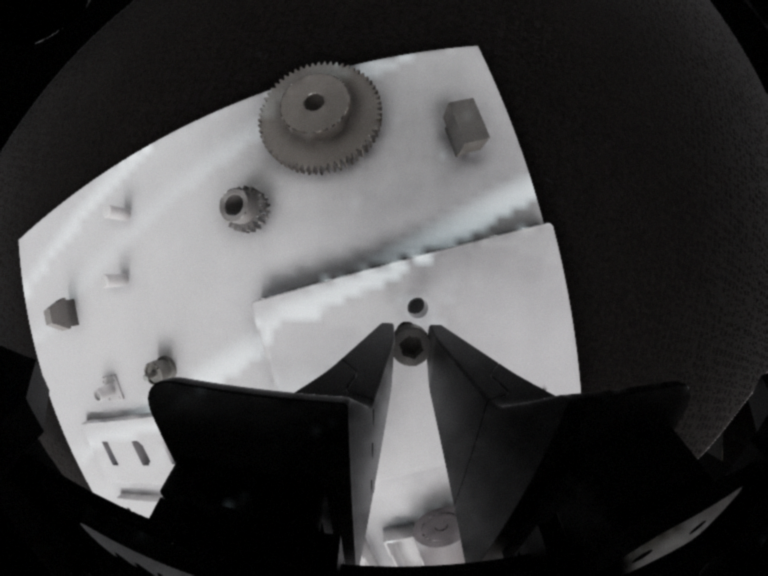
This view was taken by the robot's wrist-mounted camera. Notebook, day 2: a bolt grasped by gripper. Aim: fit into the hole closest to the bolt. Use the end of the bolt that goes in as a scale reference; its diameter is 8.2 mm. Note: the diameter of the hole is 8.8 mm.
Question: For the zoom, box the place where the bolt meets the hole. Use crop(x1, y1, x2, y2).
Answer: crop(360, 280, 460, 380)
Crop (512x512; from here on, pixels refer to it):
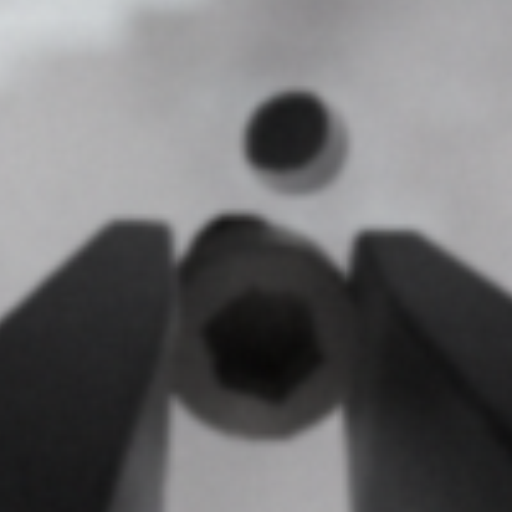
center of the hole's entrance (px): (296, 142)
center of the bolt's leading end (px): (237, 264)
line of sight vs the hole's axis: 9 degrees
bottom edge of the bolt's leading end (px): (236, 316)
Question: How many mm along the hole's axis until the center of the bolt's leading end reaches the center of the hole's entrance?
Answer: Hard to tell from nearly end-on: roughly 6 to 22 mm. A side view would help.
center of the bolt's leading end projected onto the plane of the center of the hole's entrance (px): (225, 232)
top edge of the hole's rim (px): (297, 90)
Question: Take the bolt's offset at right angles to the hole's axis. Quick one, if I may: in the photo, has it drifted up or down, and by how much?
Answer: Down, 7.9 mm
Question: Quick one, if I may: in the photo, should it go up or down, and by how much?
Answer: Up, 7.9 mm
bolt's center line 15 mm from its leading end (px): (249, 301)
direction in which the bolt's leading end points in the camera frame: [0.01, -0.04, 1.00]
